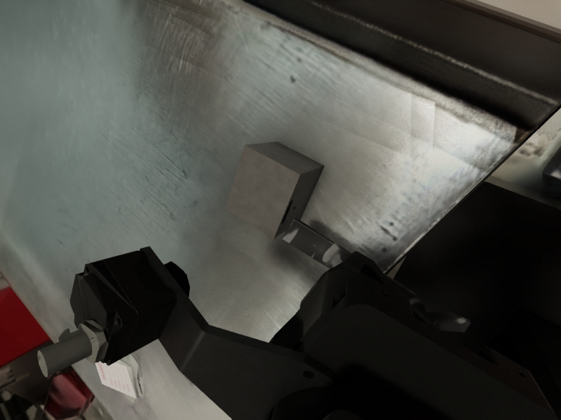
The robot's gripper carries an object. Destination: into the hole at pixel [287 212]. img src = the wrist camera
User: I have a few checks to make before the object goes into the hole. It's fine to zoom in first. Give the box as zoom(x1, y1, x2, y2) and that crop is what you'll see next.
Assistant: zoom(250, 160, 360, 270)
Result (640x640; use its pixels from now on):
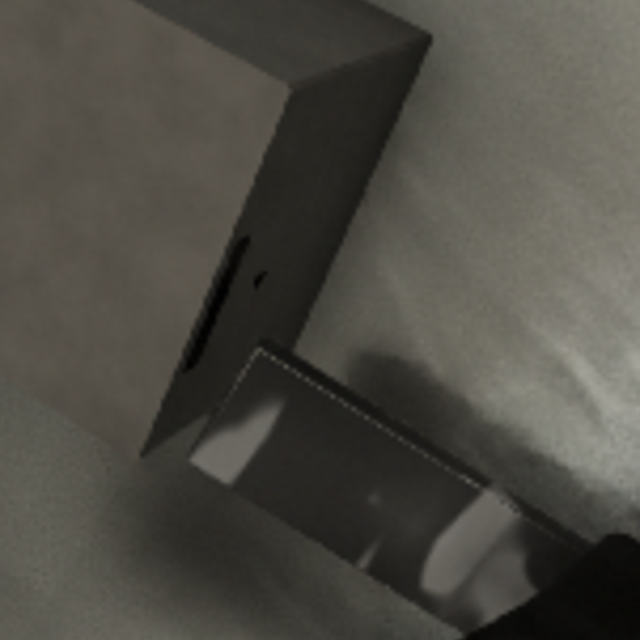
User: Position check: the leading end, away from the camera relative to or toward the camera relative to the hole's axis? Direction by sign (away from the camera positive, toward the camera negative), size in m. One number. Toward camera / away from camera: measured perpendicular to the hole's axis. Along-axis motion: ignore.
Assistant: -0.005
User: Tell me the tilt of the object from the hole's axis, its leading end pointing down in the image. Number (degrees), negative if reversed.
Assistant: -1
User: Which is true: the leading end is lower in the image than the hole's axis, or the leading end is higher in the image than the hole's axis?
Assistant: Lower
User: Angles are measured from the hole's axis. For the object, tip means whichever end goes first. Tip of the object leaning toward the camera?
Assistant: Yes
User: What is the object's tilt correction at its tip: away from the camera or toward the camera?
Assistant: The tip needs 15° away from the camera.
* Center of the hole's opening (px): [216, 305]
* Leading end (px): [222, 397]
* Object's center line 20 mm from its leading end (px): [372, 491]
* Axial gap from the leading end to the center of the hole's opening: 0.008 m
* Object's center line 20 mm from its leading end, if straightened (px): [372, 489]
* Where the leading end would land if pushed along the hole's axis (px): [168, 363]
